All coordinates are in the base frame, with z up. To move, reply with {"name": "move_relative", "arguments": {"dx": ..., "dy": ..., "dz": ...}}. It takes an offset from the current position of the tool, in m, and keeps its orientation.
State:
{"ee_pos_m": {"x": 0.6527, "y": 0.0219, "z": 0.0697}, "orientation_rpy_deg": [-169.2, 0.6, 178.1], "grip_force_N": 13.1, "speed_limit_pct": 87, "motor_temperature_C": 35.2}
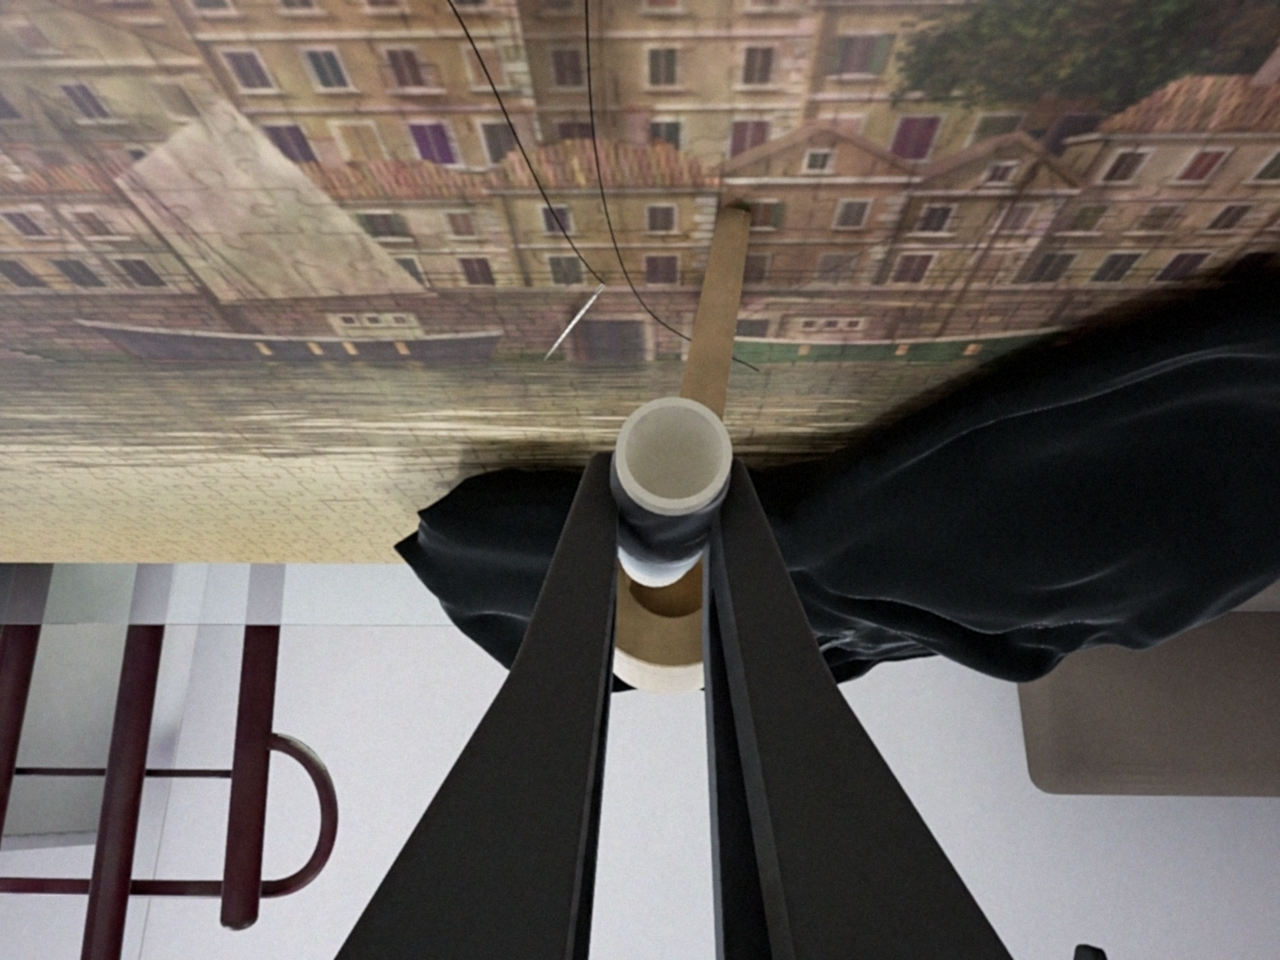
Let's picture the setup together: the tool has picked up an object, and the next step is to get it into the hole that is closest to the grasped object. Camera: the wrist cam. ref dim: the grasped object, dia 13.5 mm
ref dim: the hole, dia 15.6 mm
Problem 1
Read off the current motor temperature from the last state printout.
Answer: 35.2 C
